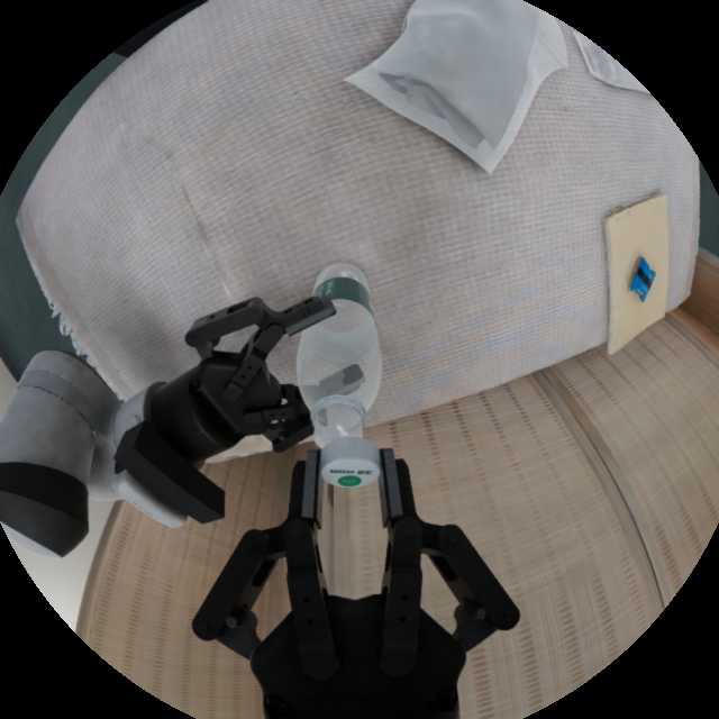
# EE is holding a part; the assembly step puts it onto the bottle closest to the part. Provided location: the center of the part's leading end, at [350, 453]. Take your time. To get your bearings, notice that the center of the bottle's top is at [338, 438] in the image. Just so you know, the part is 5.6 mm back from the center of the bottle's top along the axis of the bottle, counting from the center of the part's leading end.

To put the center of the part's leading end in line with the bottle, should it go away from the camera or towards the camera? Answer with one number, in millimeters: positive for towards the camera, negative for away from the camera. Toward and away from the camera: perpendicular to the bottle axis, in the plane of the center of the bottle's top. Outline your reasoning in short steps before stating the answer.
Leading end at [350, 453], bottle at [338, 438]
Gap along the axis ≈ 5.6 mm
Pushed straight on, it lands at [349, 445]
Its miss has a component of 6.8 px away from the camera
Scale that way ≈ 1.11 px/mm
Offset = 6.8 / 1.11 = 6.1 mm
Answer: 6.1
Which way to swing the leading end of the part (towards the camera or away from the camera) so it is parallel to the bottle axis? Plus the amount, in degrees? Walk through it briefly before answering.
If it were straight, the part would be seen about 55° from end-on
It's seen about 56° from end-on
Its back end leans 56 - 55 = 1° away from the camera, so its leading end points towards the camera
Answer: away, 1 degree
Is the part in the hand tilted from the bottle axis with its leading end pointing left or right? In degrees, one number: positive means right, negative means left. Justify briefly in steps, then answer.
Leading end at [350, 453]
10 mm back along its center line: [350, 469]
If it were straight, that would be at [350, 469]
The difference has a component of 0.1 px right
At about 1.97 px/mm, that's 0.1 / 1.97 = 0.1 mm
Its back end leans asin(0.1 / 10) = 1° that way, so its leading end points left
Answer: -1
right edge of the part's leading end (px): [379, 453]
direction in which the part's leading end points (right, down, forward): [-0.05, -0.58, 0.81]
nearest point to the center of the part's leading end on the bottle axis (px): [338, 447]
